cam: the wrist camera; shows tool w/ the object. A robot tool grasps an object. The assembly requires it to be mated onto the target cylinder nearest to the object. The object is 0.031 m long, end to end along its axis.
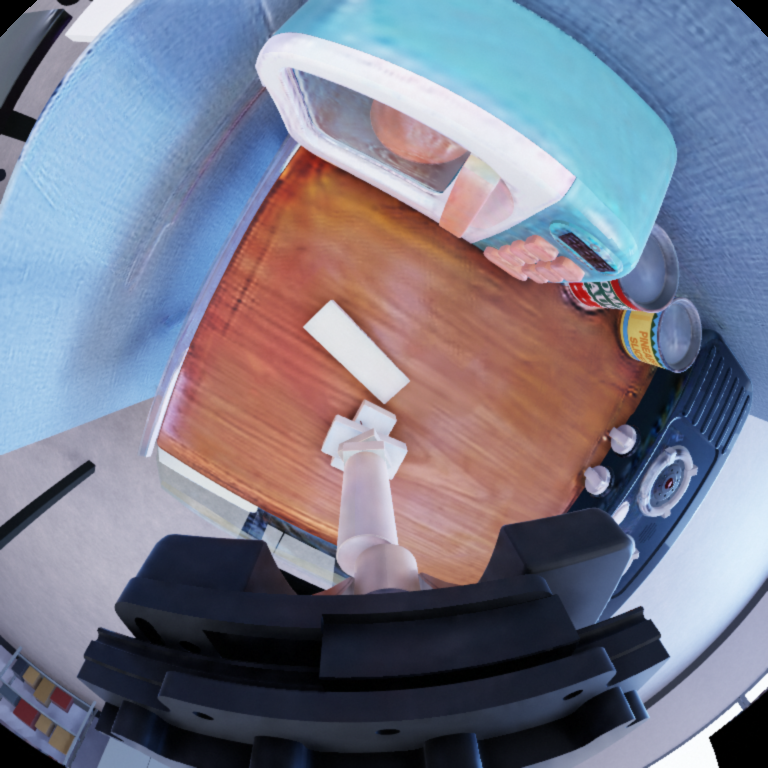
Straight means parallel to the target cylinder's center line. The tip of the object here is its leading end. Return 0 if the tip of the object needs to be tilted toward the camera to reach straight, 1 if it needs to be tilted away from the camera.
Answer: 0
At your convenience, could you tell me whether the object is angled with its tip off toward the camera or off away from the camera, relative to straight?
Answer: Away
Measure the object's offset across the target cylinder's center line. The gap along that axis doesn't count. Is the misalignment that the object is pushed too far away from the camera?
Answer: Yes
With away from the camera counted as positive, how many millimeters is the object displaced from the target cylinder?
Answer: 3.6 mm
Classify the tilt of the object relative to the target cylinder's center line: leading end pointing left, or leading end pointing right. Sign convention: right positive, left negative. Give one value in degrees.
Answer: 0
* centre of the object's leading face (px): (385, 566)
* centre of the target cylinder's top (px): (368, 559)
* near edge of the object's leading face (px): (384, 542)
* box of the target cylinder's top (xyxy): [336, 535, 399, 580]
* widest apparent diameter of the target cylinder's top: 63 px
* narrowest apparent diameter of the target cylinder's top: 45 px
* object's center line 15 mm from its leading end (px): (386, 587)
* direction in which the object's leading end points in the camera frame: [-0.03, -0.18, 0.98]
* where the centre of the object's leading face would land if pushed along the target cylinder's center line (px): (385, 564)
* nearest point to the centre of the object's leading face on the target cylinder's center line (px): (368, 561)
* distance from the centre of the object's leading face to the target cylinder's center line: 0.89 cm
